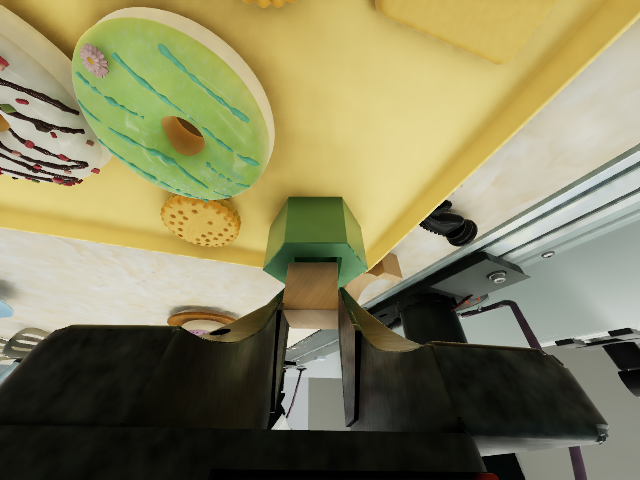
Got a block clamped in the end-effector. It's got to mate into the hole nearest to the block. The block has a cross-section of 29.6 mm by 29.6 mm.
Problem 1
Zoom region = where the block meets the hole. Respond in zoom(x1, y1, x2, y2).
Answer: zoom(260, 230, 360, 330)
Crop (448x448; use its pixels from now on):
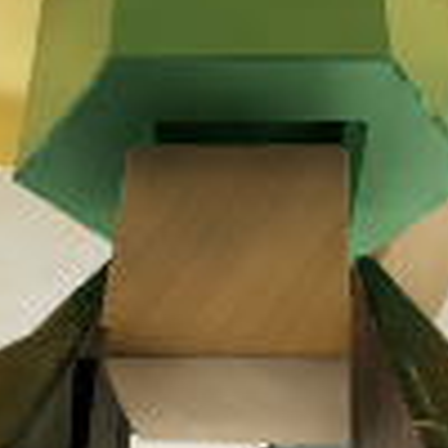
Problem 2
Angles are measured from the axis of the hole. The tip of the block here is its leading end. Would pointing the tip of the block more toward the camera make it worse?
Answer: No
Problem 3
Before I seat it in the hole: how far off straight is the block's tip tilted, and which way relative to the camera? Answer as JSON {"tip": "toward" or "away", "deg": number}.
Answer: {"tip": "away", "deg": 3}
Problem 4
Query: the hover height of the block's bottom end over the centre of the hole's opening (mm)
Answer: 3.0 mm
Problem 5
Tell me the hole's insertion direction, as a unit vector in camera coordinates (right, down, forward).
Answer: [-0.02, -0.79, 0.61]
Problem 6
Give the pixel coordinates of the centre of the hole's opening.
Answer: (249, 181)
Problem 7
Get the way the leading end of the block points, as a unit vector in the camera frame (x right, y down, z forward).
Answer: [0.04, -0.75, 0.65]
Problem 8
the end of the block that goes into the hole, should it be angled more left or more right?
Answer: left
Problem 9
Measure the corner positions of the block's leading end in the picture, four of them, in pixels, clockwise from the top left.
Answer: (127, 143), (347, 142), (347, 252), (159, 251)
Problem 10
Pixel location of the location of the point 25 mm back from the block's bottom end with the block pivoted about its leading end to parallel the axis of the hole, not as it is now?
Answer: (245, 373)
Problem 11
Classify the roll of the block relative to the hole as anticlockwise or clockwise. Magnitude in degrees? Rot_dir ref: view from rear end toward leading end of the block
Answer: Anticlockwise, 5°
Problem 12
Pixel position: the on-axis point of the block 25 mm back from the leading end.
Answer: (234, 369)
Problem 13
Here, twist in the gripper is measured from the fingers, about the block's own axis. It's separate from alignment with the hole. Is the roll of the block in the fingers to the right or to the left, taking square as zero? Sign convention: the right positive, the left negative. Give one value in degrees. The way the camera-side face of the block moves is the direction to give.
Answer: -5
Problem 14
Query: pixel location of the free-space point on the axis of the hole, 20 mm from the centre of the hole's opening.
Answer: (250, 312)
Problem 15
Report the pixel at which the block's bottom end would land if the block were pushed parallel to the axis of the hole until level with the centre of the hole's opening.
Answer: (245, 183)
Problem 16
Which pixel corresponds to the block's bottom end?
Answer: (245, 201)
